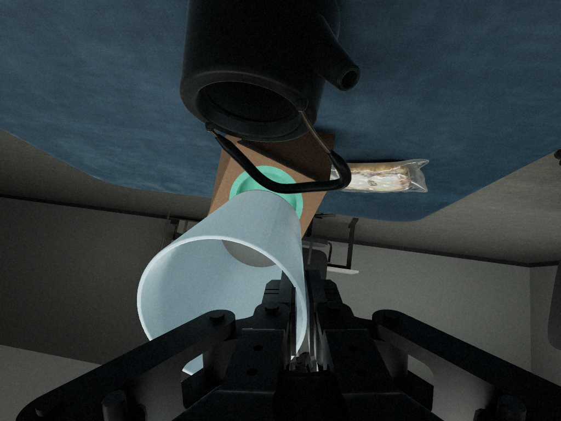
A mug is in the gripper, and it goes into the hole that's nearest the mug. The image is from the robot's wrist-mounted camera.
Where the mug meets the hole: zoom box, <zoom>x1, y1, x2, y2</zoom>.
<zoom>160, 120, 390, 350</zoom>
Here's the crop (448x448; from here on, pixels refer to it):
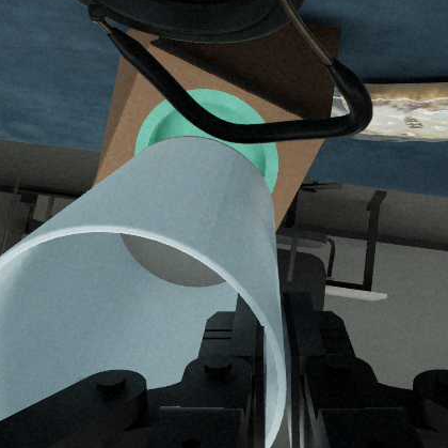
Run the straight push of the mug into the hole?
No. Tilt the mug's rear end 3 degrees to the left, pivoting on its leading end. Shift the mug 15 mm to the left and 6 mm toward the bottom of the picture. Then slide it straight in.
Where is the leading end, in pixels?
(193, 214)
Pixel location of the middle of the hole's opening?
(205, 162)
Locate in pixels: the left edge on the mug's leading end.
(113, 211)
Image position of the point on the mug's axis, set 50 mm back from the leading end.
(166, 272)
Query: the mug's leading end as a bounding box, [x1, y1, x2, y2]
[113, 135, 274, 288]
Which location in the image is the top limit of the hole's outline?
(204, 101)
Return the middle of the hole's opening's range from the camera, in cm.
33.2 cm
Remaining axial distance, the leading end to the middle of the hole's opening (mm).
93 mm
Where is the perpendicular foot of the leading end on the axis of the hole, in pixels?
(156, 225)
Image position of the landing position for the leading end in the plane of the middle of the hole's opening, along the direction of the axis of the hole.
(232, 153)
